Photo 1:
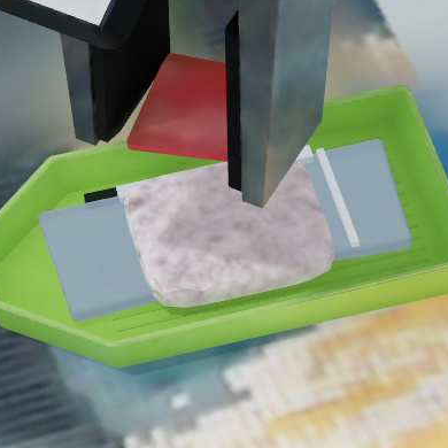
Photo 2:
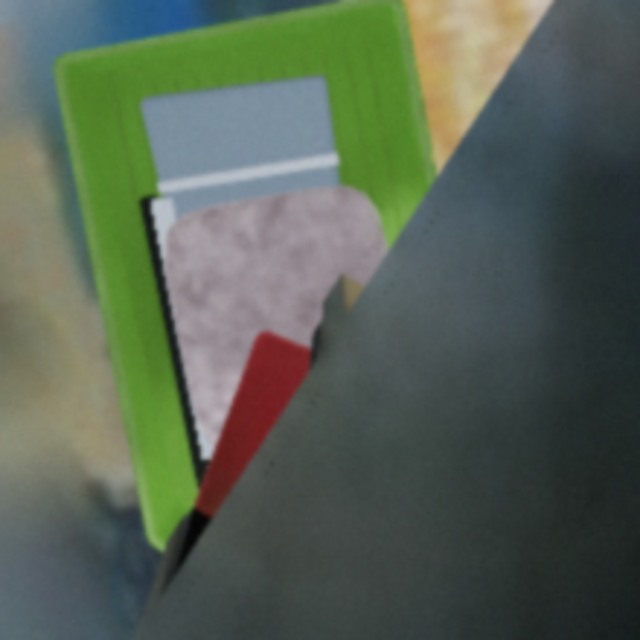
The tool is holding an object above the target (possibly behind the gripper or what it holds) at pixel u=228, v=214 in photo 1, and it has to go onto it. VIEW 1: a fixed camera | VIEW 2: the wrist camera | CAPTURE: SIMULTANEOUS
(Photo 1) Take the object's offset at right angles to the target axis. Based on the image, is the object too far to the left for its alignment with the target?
Yes
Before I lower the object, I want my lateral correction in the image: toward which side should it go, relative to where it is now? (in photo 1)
The right.
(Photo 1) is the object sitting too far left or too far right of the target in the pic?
too far left
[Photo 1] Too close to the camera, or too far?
Too close.
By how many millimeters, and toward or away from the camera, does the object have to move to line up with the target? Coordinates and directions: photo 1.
7.4 mm away from the camera.
